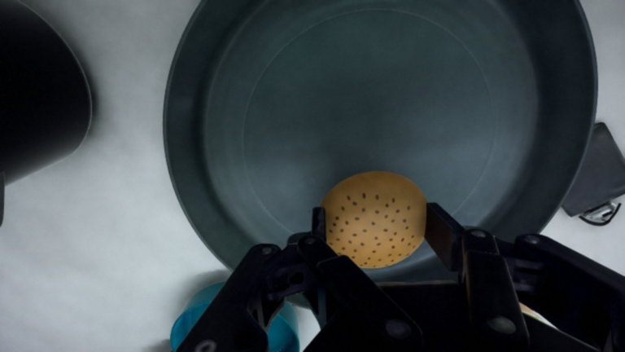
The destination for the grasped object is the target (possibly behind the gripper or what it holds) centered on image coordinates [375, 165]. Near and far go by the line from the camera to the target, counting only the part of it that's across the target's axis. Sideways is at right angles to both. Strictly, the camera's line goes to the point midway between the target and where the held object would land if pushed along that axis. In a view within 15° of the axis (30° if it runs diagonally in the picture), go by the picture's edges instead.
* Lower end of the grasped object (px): (371, 217)
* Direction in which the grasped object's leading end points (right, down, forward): [-0.03, -0.45, 0.89]
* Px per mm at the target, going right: 1.7
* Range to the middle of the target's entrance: 17.2 cm
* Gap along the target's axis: 5 mm
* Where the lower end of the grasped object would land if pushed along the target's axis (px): (369, 212)
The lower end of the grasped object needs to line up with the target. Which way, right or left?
Right
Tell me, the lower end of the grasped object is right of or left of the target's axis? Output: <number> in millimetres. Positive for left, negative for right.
16
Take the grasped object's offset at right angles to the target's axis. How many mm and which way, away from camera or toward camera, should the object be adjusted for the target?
28 mm toward the camera.
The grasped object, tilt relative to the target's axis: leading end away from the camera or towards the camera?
Towards
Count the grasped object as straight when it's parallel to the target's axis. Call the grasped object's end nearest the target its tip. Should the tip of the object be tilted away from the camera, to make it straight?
Yes
